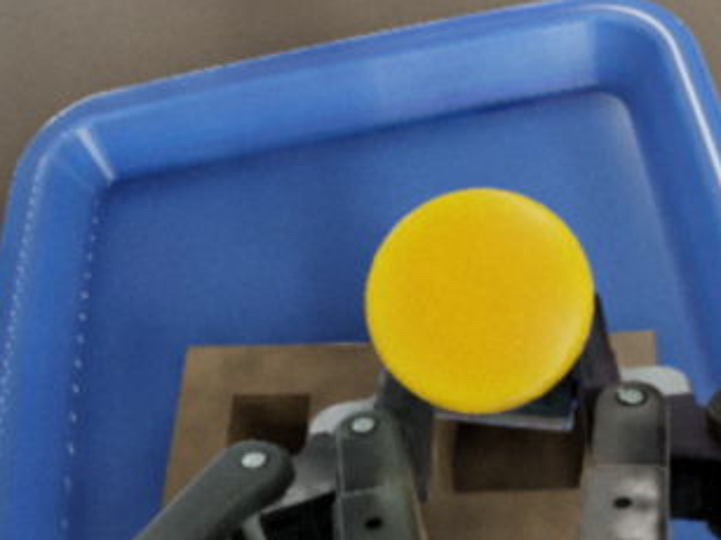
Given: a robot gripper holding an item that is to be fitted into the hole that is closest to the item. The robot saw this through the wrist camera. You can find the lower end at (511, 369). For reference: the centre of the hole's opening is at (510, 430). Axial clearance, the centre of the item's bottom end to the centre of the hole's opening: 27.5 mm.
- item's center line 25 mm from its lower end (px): (503, 351)
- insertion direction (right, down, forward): [0.15, 0.57, 0.81]
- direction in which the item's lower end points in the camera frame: [0.12, 0.35, 0.93]
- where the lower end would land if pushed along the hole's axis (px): (522, 409)

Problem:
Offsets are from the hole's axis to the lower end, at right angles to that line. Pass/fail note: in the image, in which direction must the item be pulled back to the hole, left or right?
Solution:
Left

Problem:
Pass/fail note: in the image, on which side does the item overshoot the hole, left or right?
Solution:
Right

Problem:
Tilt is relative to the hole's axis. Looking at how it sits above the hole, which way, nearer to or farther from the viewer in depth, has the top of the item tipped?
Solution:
Toward the viewer

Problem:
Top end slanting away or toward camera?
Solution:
toward

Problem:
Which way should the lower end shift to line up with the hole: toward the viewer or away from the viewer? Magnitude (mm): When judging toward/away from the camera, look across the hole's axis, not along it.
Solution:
5 mm toward

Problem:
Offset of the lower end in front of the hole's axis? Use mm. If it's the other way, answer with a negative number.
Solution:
-5

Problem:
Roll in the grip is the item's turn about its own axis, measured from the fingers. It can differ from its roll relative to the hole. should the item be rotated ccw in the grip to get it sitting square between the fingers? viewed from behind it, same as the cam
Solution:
yes

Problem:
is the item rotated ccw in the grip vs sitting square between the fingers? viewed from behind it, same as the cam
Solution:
no

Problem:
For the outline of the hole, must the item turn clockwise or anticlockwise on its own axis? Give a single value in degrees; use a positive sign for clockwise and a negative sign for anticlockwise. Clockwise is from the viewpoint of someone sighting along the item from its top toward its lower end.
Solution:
-7

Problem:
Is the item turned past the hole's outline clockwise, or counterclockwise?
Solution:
clockwise
